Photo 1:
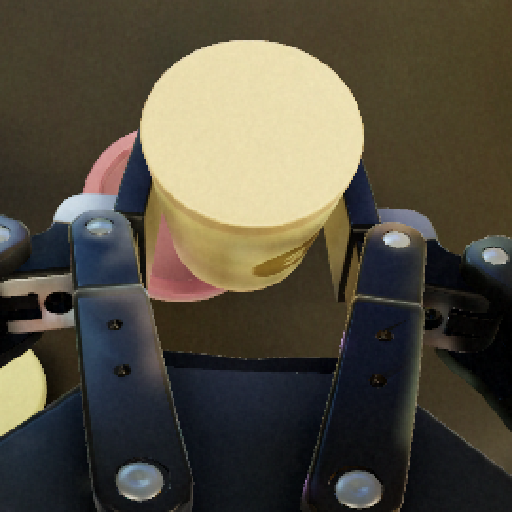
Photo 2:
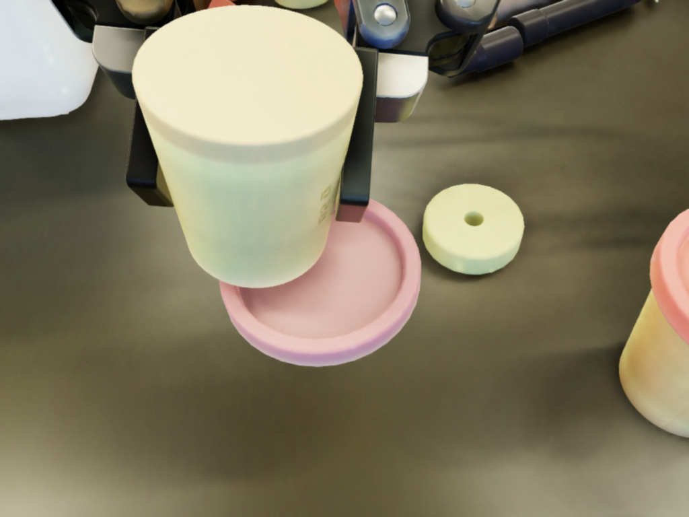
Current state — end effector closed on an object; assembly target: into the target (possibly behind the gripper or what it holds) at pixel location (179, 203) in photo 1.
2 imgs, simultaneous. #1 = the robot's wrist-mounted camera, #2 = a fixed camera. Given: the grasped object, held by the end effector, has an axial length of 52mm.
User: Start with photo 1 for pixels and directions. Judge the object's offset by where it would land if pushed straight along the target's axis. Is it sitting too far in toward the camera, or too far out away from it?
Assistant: Too far in toward the camera
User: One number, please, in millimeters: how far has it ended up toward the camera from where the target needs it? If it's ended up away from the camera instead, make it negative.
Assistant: +3 mm
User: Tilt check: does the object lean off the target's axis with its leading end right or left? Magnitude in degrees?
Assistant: Right, 7 degrees
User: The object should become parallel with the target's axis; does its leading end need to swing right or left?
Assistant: Left
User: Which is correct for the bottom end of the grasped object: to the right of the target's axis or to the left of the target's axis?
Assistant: Right
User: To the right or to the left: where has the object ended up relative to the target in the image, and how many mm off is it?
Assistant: To the right, 18 mm
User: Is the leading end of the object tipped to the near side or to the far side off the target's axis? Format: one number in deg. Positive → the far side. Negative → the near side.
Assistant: 2
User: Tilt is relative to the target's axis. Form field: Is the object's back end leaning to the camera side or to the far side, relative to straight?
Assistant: The back end leans 2° to the camera side.
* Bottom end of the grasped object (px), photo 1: [240, 227]
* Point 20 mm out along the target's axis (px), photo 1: [188, 169]
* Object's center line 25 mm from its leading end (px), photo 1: [245, 185]
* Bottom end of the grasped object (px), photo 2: [258, 231]
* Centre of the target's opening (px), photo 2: [319, 262]
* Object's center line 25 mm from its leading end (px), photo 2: [254, 164]
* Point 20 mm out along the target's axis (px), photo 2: [312, 213]
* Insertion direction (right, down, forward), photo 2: [0.05, 0.60, 0.80]
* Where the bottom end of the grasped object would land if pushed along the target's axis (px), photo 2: [260, 241]
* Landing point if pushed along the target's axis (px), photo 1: [238, 233]
